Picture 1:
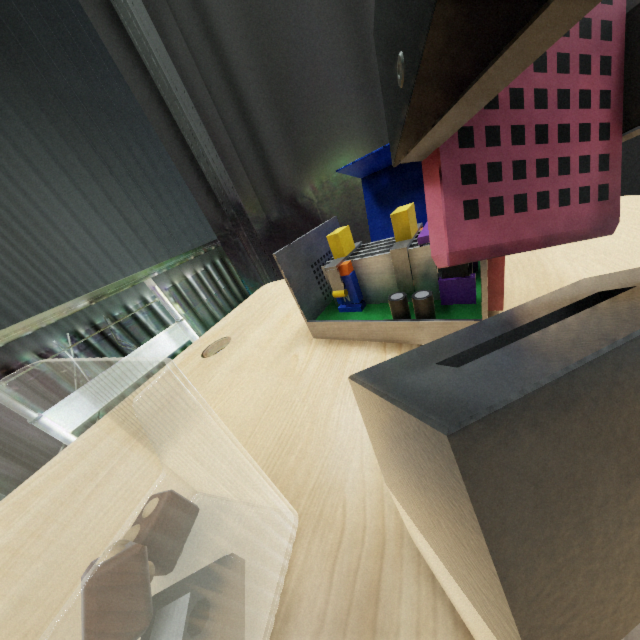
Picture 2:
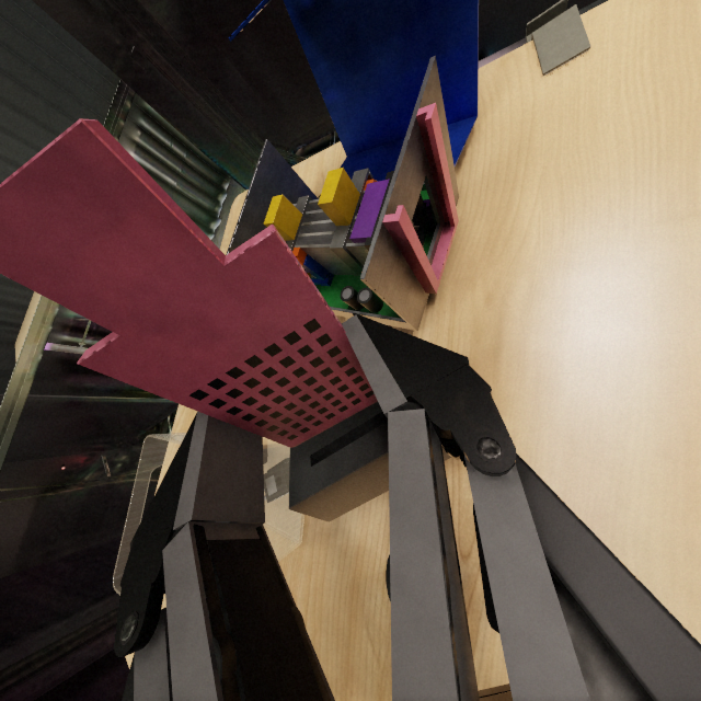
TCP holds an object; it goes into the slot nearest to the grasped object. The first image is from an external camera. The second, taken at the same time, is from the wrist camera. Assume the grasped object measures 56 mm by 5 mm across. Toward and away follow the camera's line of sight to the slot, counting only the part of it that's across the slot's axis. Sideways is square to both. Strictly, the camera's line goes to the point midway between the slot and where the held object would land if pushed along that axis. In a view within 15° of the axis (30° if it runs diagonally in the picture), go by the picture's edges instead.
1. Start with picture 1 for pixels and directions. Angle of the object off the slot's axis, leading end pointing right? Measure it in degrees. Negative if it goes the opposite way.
-14
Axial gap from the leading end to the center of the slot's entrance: 18 mm
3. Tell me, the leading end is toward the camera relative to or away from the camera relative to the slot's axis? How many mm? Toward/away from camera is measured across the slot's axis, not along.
Away, 3 mm
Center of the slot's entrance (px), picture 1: [540, 323]
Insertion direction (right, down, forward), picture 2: [0.56, 0.62, 0.56]
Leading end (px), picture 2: [339, 419]
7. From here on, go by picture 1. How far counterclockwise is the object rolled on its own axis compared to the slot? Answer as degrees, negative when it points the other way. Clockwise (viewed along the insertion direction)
1
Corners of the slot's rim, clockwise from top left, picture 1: [434, 363], [598, 291], [637, 285], [457, 367]
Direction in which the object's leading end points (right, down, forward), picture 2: [0.41, 0.55, 0.73]
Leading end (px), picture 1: [532, 250]
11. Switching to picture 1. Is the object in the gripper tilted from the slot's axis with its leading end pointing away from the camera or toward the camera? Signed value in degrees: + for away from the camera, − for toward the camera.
1
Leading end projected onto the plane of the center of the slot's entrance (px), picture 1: [557, 316]
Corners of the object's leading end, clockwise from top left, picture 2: [293, 440], [384, 389], [388, 396], [294, 448]
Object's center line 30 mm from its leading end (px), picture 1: [528, 118]
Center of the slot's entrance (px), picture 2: [351, 436]
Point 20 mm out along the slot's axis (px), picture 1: [511, 248]
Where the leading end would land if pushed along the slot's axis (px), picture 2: [358, 433]
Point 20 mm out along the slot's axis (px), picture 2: [329, 420]
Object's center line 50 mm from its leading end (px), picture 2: [274, 371]
